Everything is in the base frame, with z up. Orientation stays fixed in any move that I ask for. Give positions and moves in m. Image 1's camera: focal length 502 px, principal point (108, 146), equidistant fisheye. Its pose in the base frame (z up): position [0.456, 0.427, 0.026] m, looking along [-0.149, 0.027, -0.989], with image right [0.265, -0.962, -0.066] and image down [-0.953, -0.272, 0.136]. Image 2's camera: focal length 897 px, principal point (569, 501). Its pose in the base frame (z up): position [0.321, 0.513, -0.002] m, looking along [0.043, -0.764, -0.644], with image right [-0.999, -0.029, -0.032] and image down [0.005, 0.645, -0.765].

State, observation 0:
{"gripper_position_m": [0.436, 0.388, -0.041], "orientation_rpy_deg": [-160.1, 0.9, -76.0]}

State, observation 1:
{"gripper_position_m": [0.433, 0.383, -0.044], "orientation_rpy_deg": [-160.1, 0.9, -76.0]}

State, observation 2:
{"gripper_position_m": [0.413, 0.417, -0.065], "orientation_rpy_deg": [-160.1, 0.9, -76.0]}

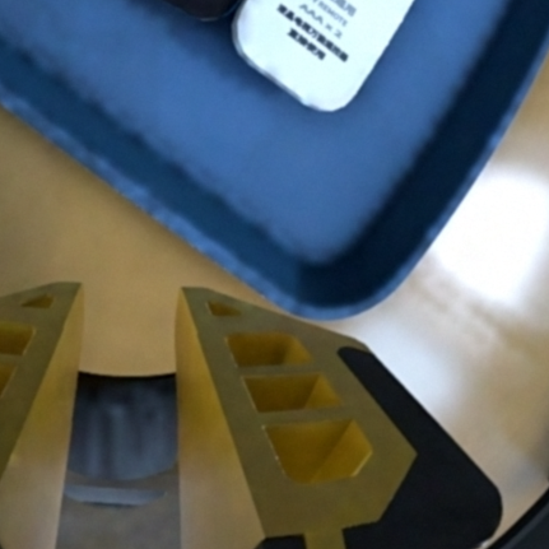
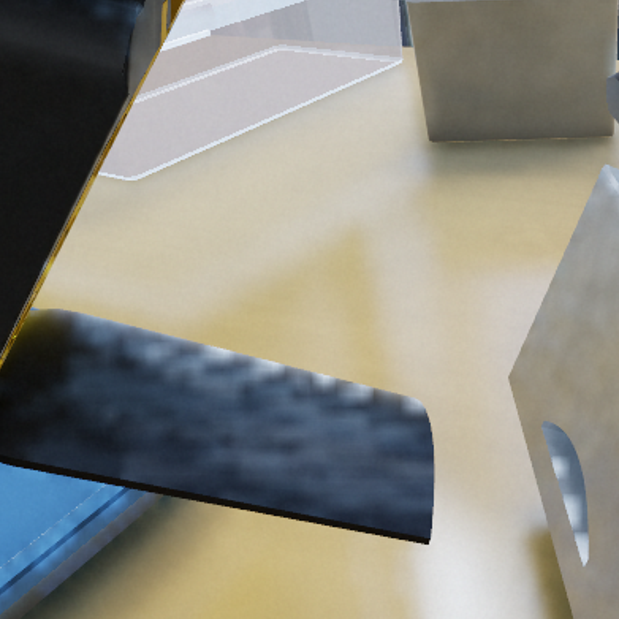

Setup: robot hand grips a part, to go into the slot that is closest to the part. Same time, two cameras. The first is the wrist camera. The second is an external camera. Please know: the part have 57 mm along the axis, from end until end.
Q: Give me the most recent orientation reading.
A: [-160.1, 0.9, -76.0]
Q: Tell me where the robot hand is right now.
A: [0.413, 0.417, -0.065]
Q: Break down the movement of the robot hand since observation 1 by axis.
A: [-0.020, 0.034, -0.021]
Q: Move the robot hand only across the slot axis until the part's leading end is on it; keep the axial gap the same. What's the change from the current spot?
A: [-0.001, -0.001, 0.002]
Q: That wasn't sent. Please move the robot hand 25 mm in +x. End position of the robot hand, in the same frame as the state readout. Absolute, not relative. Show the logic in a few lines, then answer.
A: Now at [0.413, 0.417, -0.065]
Move by [0.025, 0.000, 0.000]
x: 0.413 + 0.025 = 0.438
y: 0.417 + 0.000 = 0.417
z: -0.065 + 0.000 = -0.065
So: [0.438, 0.417, -0.065]
